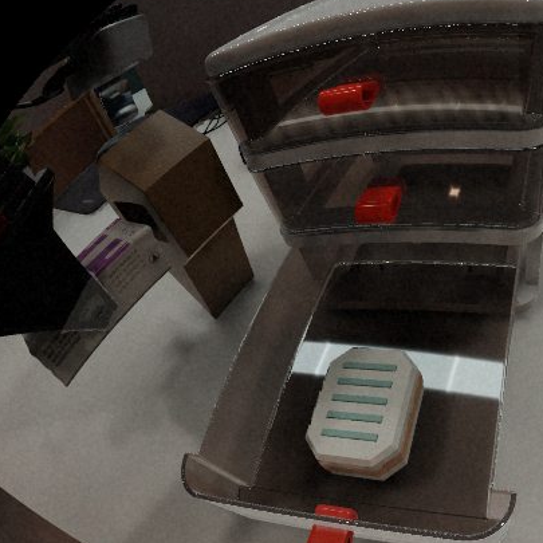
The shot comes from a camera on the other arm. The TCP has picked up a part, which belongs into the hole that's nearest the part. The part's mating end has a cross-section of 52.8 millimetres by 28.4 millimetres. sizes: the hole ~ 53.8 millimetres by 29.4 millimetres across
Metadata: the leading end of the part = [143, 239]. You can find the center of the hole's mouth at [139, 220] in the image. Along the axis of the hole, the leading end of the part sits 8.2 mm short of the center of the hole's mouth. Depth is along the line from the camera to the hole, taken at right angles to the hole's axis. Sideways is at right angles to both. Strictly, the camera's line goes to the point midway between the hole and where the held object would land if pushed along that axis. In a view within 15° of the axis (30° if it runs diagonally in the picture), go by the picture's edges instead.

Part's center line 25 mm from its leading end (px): [107, 274]
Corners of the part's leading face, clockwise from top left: [117, 216], [150, 223], [174, 266], [138, 252]
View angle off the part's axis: 77°
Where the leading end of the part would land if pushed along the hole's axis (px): [154, 227]
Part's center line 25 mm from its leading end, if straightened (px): [109, 277]
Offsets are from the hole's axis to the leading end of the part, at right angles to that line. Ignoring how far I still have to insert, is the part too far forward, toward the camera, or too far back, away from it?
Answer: It's too far forward.
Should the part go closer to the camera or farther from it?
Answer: Farther
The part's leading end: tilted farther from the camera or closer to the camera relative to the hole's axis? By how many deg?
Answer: 2° farther
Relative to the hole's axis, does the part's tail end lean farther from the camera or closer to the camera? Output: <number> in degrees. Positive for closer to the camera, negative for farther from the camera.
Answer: +2
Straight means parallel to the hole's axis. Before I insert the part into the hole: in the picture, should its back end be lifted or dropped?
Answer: Dropped
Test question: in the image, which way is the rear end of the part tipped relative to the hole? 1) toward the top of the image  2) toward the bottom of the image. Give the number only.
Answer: 1
